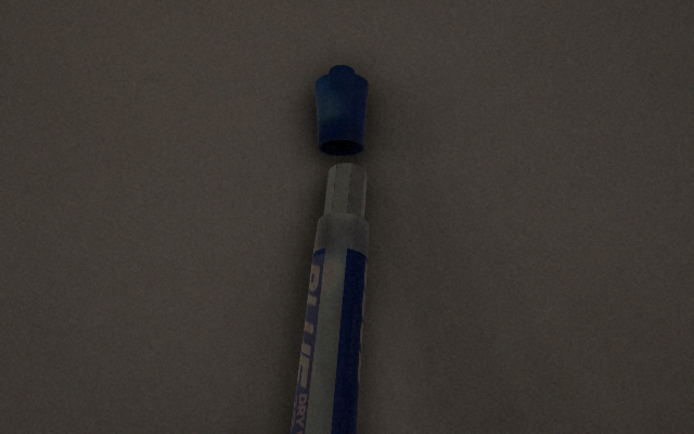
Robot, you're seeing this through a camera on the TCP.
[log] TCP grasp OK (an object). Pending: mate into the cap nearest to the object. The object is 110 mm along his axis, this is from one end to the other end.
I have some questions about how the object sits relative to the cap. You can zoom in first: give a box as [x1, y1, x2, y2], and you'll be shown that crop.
[220, 90, 460, 330]
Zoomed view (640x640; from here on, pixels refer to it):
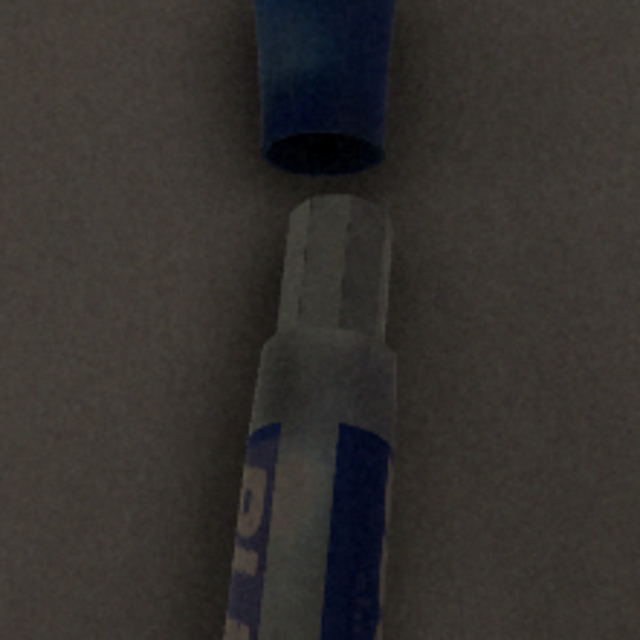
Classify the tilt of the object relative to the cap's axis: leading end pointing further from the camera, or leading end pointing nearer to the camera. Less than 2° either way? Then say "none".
further
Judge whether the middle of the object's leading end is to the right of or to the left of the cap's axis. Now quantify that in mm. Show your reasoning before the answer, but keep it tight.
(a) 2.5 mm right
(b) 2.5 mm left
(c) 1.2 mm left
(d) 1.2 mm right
Leading end at (342, 221), cap at (323, 154)
Gap along the axis ≈ 9.8 mm
Pushed straight in, it lands at (342, 147)
Its miss has a component of 19.5 px to the right
Scale that way ≈ 7.92 px/mm
Offset = 19.5 / 7.92 = 2.5 mm
=> a
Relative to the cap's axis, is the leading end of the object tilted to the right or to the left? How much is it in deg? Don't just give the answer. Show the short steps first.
Leading end at (342, 221)
50 mm back along its center line: (304, 612)
If it were straight, that would be at (338, 631)
The difference has a component of 33.9 px to the left
At about 8.91 px/mm, that's 33.9 / 8.91 = 3.8 mm
Its back end leans asin(3.8 / 50) = 4° that way, so its leading end points to the right
=> 4° right
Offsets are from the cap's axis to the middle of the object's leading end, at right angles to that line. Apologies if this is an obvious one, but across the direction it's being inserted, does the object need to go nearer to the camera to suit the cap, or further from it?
further
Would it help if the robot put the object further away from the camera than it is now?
Yes
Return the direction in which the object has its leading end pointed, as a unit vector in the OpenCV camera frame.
[0.08, -0.89, 0.45]
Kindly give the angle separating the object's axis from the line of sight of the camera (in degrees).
59
